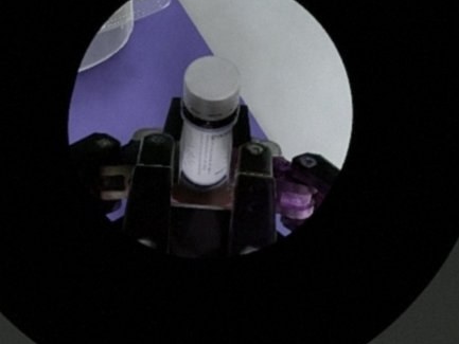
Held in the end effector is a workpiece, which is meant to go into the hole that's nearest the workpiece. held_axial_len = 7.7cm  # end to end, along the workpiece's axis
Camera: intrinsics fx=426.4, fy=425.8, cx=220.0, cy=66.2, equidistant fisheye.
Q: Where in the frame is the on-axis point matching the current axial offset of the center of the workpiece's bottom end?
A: (204, 161)

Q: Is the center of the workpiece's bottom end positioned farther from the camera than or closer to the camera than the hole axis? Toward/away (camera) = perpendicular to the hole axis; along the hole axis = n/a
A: Closer

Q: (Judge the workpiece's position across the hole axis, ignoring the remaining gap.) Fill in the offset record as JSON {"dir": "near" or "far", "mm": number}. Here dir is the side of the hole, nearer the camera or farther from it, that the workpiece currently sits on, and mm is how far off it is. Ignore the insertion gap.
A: {"dir": "near", "mm": 3.3}

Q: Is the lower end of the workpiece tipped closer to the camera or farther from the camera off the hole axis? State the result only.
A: Closer

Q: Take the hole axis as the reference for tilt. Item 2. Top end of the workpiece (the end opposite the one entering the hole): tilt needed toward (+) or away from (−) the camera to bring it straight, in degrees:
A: 4°

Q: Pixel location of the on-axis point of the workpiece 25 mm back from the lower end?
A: (206, 144)

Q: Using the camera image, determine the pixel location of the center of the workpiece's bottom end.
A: (204, 167)

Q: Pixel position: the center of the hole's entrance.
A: (204, 163)

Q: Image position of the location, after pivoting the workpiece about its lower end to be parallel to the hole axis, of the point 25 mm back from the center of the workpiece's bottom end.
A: (206, 147)

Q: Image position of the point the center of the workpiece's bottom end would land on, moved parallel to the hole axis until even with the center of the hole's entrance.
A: (204, 169)

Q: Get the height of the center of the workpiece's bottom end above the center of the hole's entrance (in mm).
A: 2.5
